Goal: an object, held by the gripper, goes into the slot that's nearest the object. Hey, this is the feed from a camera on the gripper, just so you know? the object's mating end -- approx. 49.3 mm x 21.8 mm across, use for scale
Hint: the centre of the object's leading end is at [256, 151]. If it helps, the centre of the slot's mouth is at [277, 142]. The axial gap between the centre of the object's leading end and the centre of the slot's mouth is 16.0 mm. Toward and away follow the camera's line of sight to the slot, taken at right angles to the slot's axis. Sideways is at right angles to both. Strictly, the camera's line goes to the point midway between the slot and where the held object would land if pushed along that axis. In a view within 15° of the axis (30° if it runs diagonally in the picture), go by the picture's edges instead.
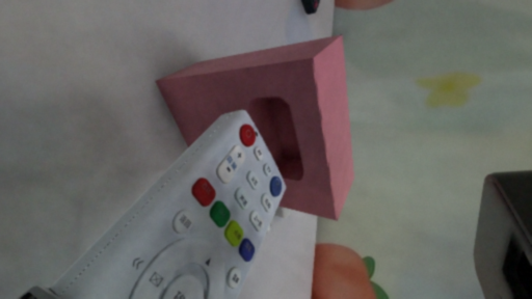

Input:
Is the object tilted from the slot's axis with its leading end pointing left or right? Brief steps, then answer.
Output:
Leading end at [256, 151]
50 mm back along its center line: [198, 239]
If it were straight, that would be at [183, 228]
The difference has a component of 18.0 px right
At about 2.79 px/mm, that's 18.0 / 2.79 = 6.5 mm
Its back end leans asin(6.5 / 50) = 7° that way, so its leading end points left
Final answer: left

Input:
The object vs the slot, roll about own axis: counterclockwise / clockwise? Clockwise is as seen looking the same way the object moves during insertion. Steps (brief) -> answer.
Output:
Across its leading end, its midline runs from [234, 110] to [275, 184]
Matched to the slot, that would run from [240, 109] to [269, 184]
So it's rolled about 8° counterclockwise
Final answer: counterclockwise

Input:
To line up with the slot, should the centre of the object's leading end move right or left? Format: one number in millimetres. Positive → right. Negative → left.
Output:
4.9
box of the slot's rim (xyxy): [249, 96, 303, 180]
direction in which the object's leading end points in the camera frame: [0.39, -0.62, 0.68]
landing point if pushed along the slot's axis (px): [272, 134]
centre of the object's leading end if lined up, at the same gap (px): [262, 159]
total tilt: 8°
